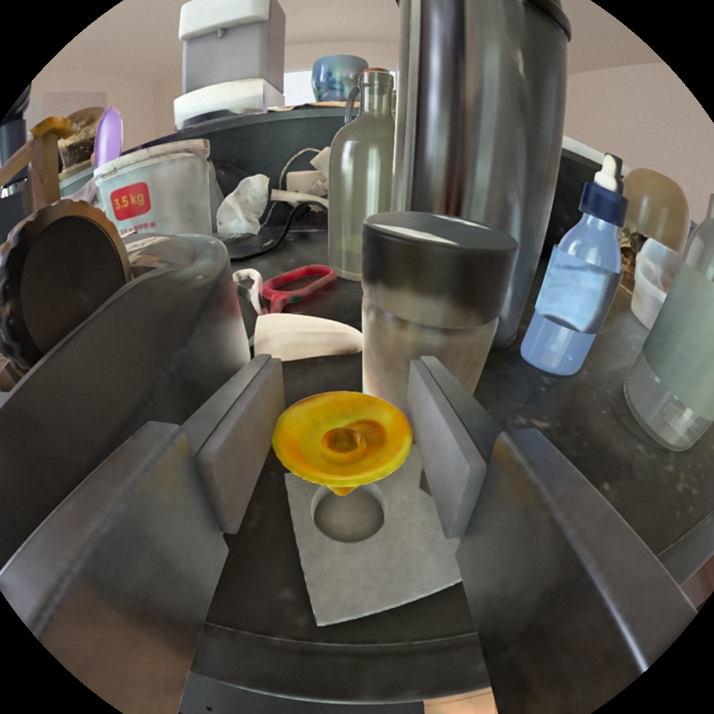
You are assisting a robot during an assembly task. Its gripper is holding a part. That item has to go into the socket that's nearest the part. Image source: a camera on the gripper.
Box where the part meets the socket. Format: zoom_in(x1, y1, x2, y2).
zoom_in(240, 390, 440, 590)
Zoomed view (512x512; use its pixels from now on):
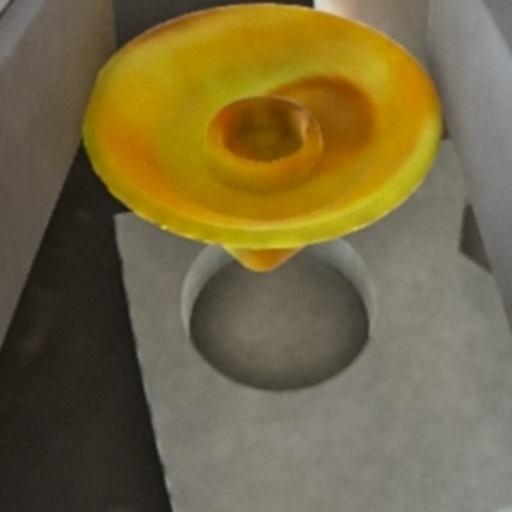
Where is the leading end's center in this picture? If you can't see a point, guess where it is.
(263, 209)
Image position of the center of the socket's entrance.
(279, 300)
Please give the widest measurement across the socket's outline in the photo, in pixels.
195 px
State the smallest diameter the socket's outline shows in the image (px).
172 px
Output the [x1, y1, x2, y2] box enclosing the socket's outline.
[181, 218, 376, 391]
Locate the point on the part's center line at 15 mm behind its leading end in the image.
(262, 115)
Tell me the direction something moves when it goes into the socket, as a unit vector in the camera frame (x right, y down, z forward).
[-0.02, 0.79, 0.62]
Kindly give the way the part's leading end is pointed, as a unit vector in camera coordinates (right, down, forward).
[-0.02, 0.89, 0.45]
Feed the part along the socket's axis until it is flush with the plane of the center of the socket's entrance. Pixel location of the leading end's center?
(266, 274)
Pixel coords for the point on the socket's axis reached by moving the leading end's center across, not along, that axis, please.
(278, 239)
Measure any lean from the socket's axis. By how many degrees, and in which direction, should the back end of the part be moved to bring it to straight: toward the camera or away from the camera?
12°, toward the camera
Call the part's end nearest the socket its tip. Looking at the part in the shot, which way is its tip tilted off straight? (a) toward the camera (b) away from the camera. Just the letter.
a
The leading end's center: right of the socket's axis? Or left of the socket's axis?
Left
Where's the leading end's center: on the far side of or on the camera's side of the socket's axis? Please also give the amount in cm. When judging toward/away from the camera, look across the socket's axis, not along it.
Far side, 0.41 cm
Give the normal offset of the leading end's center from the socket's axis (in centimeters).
0.44 cm
